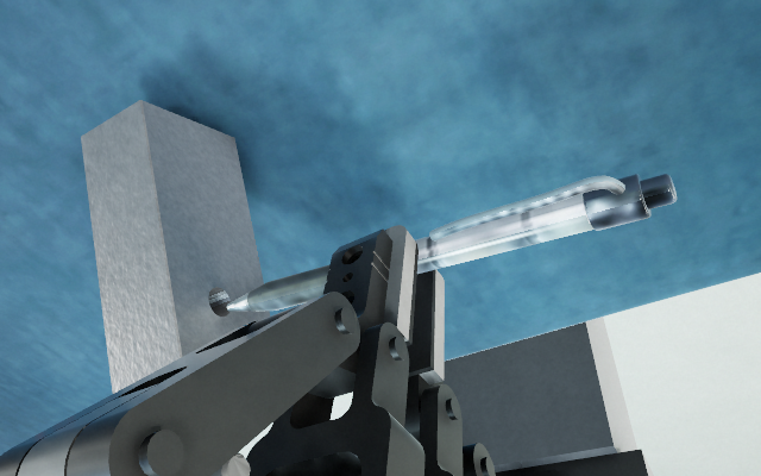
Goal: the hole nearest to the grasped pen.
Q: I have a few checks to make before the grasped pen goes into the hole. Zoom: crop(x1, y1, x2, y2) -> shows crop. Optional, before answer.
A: crop(160, 250, 290, 380)
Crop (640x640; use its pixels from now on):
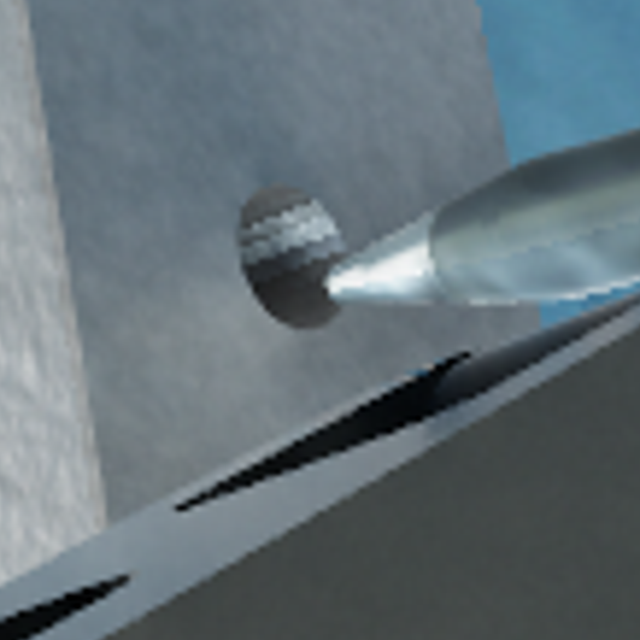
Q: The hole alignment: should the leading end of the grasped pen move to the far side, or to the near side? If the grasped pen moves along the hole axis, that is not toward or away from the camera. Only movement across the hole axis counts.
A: near side
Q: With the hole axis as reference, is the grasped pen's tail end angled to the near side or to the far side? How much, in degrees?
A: near side, 8°
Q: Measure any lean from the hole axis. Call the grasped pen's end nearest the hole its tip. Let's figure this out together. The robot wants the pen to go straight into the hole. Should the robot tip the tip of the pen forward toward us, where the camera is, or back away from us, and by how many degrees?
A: Forward toward us, 8 degrees.
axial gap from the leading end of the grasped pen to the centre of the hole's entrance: 0.13 cm
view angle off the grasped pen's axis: 43°
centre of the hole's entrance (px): (293, 257)
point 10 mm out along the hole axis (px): (402, 215)
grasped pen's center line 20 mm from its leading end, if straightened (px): (565, 200)
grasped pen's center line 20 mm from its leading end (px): (547, 229)
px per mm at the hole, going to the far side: 9.6
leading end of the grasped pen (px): (342, 284)
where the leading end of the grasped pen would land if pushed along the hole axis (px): (328, 290)
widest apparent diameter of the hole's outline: 153 px
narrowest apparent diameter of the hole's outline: 103 px
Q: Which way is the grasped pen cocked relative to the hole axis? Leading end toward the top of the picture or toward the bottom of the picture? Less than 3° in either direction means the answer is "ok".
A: up
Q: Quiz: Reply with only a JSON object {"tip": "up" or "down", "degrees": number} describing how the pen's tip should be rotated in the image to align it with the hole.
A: {"tip": "down", "degrees": 4}
